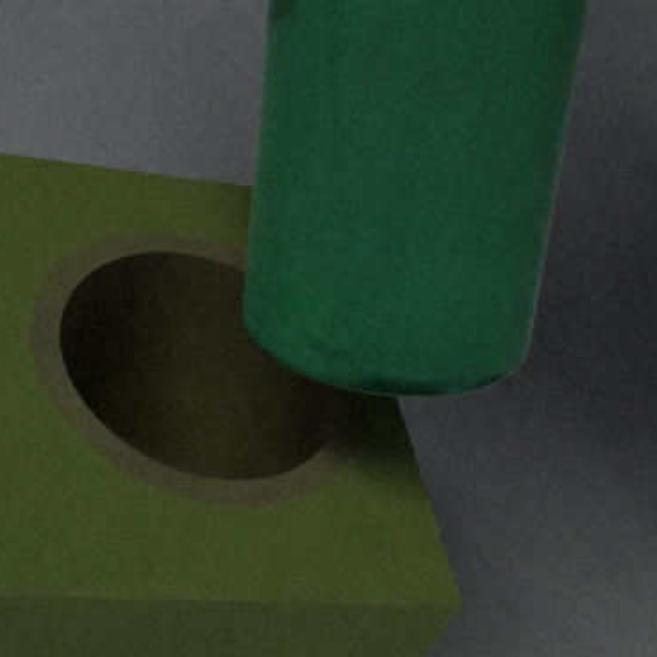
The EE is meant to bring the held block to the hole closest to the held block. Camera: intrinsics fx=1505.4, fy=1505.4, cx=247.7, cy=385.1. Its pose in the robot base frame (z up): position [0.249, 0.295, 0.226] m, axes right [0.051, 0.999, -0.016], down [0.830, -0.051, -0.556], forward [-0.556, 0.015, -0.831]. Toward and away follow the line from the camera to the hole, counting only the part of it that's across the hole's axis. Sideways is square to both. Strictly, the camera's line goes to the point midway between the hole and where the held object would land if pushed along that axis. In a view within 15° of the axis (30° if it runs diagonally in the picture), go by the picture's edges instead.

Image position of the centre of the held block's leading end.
(383, 338)
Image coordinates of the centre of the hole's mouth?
(203, 359)
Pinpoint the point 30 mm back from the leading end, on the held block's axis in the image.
(419, 57)
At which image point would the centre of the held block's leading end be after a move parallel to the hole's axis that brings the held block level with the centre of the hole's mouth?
(334, 420)
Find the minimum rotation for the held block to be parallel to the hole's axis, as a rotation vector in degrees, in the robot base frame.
[-11, 21, -9]
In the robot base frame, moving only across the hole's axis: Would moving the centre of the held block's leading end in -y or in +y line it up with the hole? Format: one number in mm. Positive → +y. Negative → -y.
-14.3
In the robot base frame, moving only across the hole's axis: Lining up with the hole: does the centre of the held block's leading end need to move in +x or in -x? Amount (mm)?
-x, 5.9 mm
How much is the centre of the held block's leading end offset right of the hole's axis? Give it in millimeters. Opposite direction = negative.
16.1
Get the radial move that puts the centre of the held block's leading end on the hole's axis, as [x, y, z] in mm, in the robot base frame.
[-5.9, -14.3, 4.6]
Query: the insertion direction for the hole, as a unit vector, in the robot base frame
[0.12, -0.35, -0.93]
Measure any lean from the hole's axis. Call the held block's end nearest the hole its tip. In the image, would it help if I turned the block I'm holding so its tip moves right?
No
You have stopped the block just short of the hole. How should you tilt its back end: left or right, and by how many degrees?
Right, 20°
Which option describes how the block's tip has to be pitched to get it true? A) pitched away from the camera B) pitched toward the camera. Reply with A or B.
A
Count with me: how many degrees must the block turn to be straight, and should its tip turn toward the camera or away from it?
16 degrees, away from the camera.
